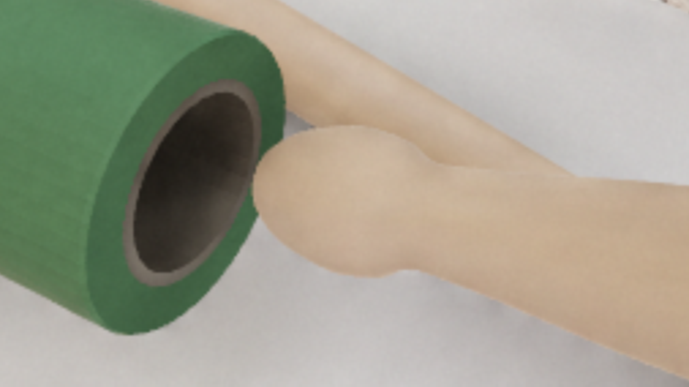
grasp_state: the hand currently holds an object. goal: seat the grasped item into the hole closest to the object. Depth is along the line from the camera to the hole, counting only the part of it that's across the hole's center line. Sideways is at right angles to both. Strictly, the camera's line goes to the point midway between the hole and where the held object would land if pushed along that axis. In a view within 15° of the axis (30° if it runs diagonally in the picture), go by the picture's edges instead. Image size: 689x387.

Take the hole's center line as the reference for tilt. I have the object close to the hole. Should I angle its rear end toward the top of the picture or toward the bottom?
Bottom
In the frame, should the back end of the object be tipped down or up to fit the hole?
down
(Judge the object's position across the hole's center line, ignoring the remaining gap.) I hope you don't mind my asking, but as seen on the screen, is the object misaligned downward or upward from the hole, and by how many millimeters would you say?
Upward, 2.7 mm
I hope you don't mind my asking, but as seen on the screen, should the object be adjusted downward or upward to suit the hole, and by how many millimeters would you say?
Downward, 2.7 mm
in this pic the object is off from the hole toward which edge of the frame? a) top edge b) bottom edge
a
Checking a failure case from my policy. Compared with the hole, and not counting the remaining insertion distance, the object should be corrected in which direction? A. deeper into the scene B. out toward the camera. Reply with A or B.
B
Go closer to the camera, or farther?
Closer.
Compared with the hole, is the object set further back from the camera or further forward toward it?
Further back
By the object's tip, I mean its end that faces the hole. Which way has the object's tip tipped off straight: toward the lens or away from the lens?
Away from the lens, by 9.6°.
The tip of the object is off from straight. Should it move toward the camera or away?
toward
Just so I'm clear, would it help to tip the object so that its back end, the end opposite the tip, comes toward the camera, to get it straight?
No
